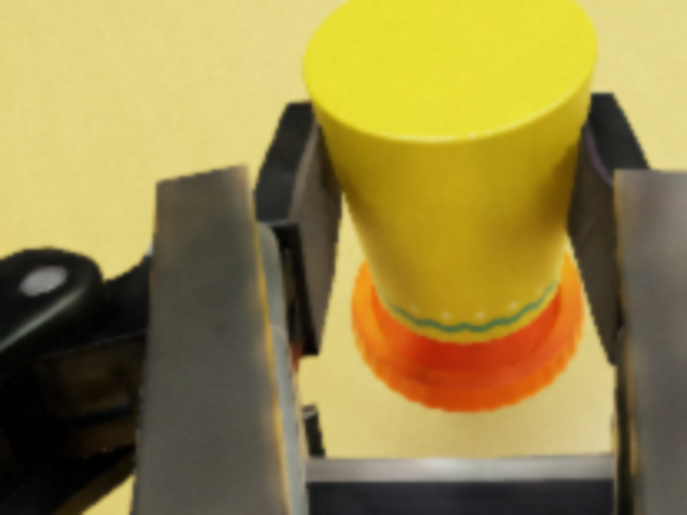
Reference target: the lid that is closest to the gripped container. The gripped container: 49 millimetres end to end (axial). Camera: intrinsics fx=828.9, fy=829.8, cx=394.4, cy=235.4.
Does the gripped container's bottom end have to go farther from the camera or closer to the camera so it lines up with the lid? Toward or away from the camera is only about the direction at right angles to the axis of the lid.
Farther

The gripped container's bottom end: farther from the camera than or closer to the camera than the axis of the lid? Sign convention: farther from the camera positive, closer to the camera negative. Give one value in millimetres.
-9

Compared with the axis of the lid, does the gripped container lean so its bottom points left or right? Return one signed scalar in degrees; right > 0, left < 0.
1.5

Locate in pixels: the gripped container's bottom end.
(466,267)

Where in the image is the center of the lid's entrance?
(465,290)

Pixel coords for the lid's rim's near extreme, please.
(469,371)

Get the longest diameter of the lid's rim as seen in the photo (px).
187 px

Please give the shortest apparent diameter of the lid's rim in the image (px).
149 px

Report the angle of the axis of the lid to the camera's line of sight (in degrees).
36.2°

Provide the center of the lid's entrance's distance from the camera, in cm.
17.4 cm

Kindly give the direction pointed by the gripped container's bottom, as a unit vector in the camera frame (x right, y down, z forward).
[0.12, 0.68, 0.73]

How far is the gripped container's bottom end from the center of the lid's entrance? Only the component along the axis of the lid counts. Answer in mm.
19 mm

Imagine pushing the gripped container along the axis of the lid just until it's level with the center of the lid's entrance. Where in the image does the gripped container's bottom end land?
(468,324)

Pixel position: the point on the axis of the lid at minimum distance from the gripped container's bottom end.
(462,231)

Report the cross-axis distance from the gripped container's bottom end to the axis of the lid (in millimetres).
9 mm
